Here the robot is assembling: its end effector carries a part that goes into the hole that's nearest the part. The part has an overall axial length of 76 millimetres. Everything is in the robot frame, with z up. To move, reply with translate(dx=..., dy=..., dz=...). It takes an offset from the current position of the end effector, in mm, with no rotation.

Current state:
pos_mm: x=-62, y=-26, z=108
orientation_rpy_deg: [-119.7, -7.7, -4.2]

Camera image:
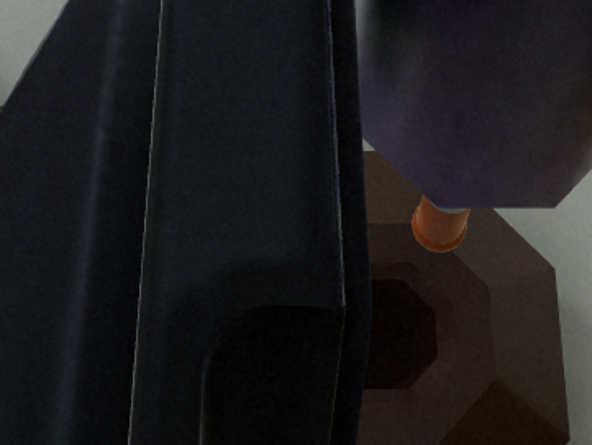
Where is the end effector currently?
x=-62, y=-26, z=108
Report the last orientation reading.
[-119.7, -7.7, -4.2]
